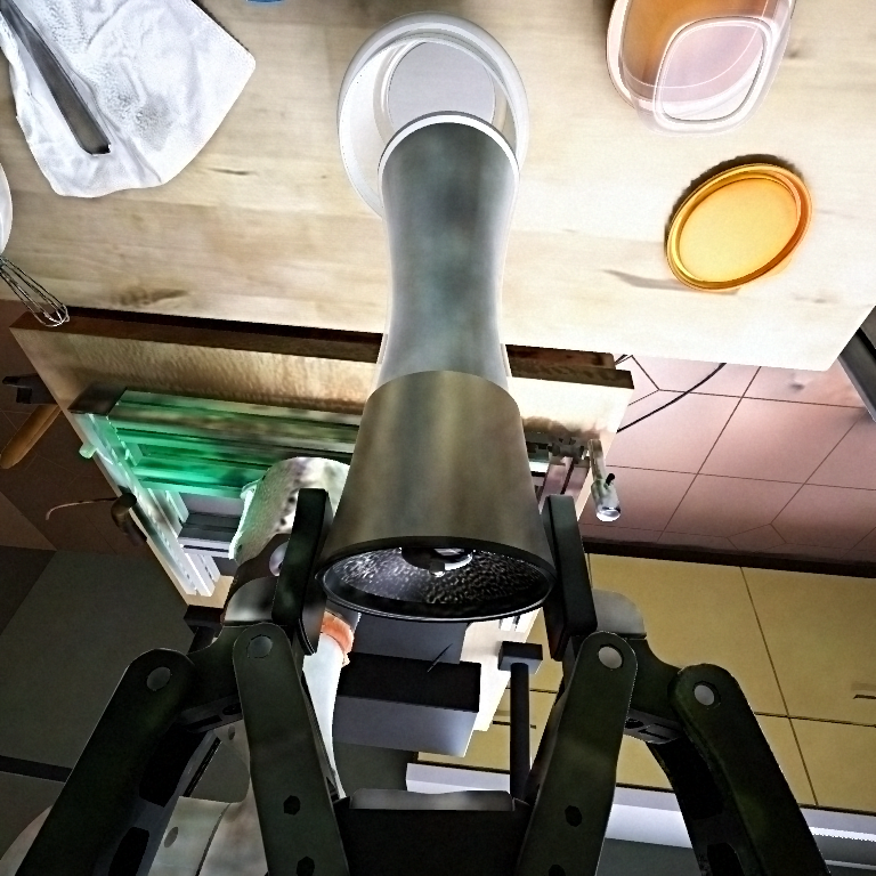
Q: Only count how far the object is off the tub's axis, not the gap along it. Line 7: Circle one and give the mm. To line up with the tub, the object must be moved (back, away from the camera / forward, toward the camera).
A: Forward, toward the camera, 1 mm

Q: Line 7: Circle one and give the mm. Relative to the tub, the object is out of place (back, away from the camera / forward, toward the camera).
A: Back, away from the camera, 1 mm

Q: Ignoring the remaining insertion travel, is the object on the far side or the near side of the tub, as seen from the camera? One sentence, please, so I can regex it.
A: It is on the far side.

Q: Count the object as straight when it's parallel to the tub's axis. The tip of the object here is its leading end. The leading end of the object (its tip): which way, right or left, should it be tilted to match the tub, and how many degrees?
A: Right, 6°

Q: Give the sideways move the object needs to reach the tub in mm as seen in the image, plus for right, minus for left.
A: -13 mm

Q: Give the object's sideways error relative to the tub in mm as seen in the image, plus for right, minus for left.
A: +13 mm

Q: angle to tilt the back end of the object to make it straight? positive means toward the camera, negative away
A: +8°

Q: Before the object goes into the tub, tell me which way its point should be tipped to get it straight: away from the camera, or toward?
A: Away
